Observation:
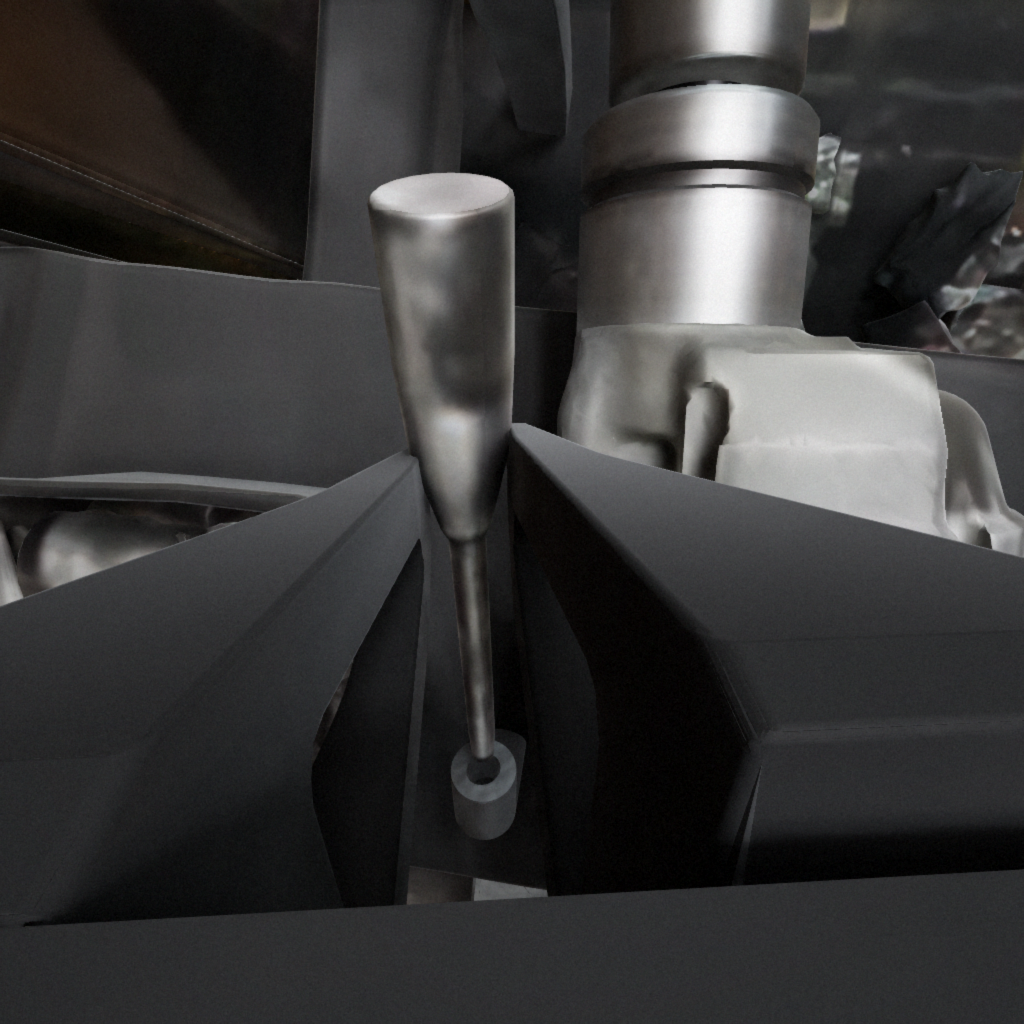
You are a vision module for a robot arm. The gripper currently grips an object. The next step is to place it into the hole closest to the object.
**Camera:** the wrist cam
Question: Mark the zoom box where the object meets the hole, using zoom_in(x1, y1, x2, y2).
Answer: zoom_in(430, 700, 550, 820)
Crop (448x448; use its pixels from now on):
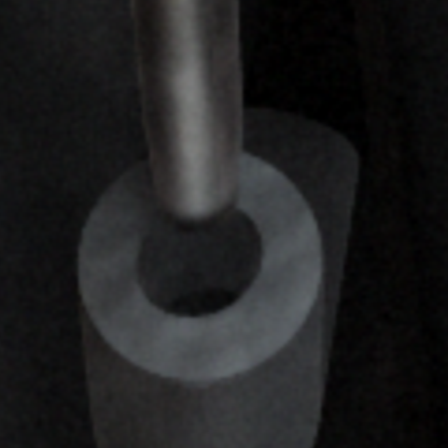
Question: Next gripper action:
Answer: Tilt the object's tail end 3° farther from the camera, pivoting on its leading end. Move the object 3.0 mm closer to the camera. Then slide it straight in.
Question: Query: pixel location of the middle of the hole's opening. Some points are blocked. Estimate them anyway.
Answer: (199, 258)
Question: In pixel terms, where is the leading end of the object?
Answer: (199, 200)
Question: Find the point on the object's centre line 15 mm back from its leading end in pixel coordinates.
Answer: (192, 82)
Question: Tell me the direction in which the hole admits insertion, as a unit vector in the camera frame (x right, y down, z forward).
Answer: [-0.01, 0.74, 0.67]
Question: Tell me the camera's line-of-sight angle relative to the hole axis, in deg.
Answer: 27
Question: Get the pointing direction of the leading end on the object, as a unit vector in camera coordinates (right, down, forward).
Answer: [0.00, 0.71, 0.70]
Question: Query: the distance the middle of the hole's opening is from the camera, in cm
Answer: 16.1 cm
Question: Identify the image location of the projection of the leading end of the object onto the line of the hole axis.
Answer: (199, 247)
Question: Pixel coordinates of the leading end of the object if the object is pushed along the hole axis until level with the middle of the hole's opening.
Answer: (200, 211)
